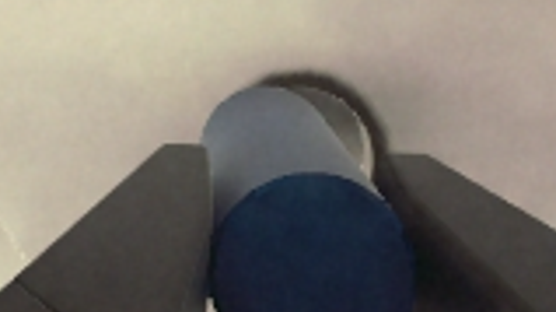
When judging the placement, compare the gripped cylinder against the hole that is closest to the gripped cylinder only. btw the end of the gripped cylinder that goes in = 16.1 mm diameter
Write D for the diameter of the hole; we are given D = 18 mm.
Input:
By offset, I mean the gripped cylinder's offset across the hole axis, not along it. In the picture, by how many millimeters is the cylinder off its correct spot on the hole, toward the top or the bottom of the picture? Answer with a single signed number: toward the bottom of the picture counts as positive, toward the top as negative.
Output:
-2 mm
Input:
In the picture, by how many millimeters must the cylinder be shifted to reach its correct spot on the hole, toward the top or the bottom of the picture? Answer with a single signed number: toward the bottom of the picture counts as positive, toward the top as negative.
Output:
+2 mm
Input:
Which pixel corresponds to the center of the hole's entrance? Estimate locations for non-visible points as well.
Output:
[297, 162]
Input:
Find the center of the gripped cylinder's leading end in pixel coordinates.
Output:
[266, 154]
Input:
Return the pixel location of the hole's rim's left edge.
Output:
[221, 162]
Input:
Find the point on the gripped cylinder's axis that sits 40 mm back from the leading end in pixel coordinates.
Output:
[302, 246]
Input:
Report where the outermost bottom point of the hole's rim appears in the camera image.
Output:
[297, 239]
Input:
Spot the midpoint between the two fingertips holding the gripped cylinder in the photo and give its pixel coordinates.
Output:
[271, 204]
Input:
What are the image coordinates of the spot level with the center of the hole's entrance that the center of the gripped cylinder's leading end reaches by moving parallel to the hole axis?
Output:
[263, 148]
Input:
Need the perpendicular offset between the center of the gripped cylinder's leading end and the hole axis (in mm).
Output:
4 mm
